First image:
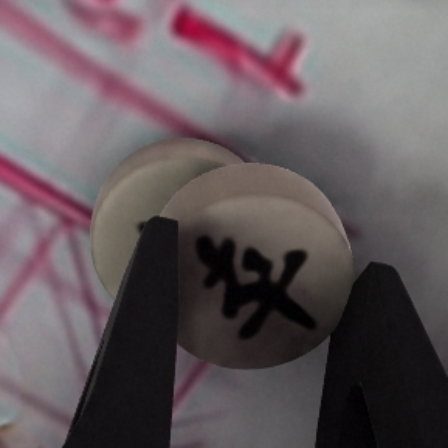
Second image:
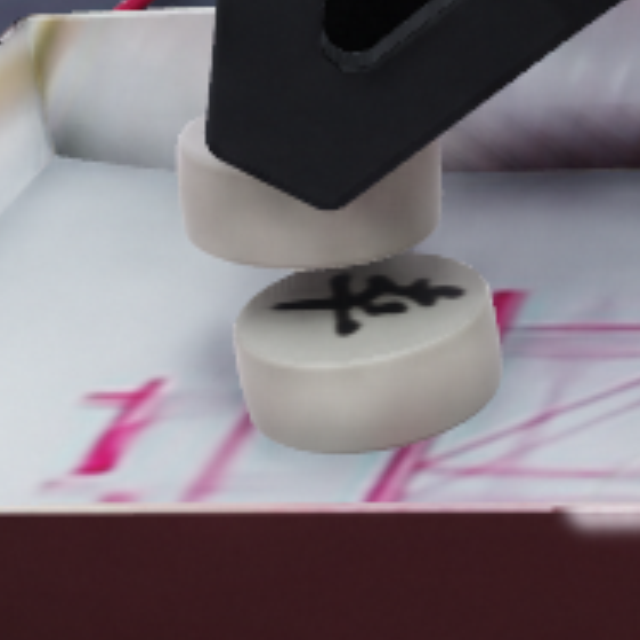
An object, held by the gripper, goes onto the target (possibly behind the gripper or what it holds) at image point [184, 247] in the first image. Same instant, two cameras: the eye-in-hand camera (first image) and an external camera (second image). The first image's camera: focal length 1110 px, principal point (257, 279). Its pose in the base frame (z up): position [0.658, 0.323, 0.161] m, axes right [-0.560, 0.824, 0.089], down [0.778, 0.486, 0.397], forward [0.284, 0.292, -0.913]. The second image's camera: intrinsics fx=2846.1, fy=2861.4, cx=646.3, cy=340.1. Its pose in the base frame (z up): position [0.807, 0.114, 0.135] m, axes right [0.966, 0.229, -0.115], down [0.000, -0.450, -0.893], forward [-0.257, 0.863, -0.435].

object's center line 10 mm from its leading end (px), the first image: (254, 286)

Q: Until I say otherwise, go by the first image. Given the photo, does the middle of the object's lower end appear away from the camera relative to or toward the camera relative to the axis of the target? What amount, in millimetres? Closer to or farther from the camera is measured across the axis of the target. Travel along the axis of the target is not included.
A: toward, 1 mm

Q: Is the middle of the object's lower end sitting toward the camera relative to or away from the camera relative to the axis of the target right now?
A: toward
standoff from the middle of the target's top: 6 mm
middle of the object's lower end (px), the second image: (313, 226)
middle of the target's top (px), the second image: (360, 303)
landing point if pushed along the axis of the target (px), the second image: (322, 278)
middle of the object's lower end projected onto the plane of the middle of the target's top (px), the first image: (243, 233)
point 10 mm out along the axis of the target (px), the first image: (186, 275)

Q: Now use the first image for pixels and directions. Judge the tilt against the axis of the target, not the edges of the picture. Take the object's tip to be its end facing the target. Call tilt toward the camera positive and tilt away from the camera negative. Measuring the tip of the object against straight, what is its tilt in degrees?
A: +7°

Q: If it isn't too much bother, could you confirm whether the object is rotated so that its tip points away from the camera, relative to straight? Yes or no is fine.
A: No
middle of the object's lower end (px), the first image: (246, 249)
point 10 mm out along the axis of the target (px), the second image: (344, 213)
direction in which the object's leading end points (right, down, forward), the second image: [0.01, 0.92, 0.38]

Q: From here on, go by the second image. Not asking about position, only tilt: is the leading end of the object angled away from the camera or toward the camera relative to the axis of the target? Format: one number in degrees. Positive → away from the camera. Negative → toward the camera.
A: -2

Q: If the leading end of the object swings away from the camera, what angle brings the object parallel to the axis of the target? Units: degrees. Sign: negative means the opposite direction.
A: 2

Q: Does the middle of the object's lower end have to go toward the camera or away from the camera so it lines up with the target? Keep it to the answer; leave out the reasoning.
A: toward

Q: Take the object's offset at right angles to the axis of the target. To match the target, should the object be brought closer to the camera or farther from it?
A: Closer
